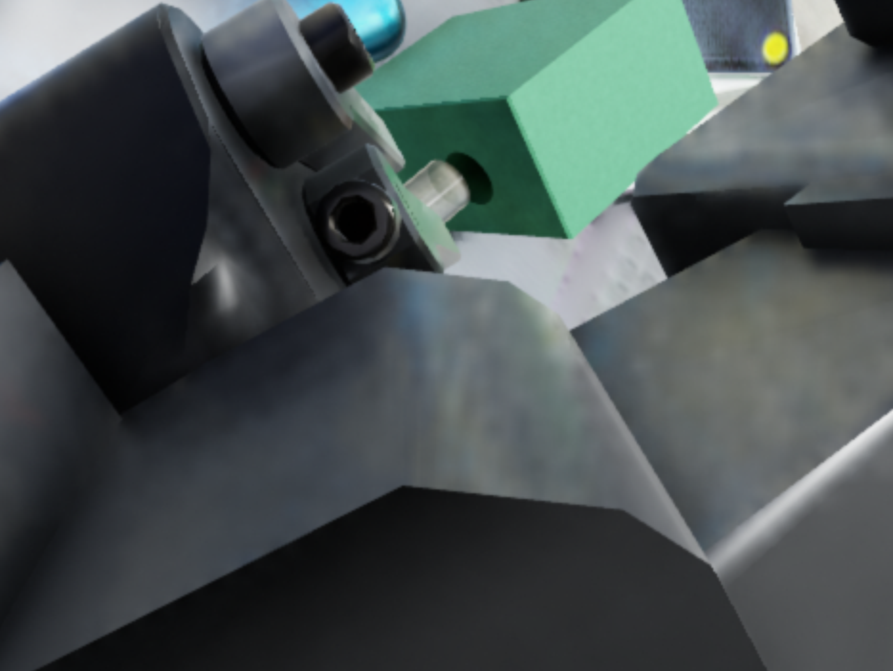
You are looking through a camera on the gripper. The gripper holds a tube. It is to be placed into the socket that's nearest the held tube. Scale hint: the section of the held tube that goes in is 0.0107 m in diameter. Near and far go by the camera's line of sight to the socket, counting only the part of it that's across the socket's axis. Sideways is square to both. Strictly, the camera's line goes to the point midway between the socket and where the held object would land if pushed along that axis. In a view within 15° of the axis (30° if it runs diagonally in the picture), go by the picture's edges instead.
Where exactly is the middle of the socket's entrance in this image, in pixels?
[468, 178]
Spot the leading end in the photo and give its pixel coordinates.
[448, 183]
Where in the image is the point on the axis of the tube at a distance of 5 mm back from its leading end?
[431, 197]
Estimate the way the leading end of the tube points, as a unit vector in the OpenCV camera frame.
[0.69, -0.57, 0.45]
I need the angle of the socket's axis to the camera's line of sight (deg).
57°
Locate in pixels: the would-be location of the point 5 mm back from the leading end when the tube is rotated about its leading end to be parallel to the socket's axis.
[431, 197]
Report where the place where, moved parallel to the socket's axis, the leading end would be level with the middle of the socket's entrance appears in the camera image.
[458, 175]
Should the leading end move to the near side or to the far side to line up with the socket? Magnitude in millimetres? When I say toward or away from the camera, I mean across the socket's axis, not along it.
near side, 2.1 mm
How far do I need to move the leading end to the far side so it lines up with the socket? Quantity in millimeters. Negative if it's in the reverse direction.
-2.1
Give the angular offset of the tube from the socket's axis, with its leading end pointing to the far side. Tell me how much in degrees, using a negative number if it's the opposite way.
0
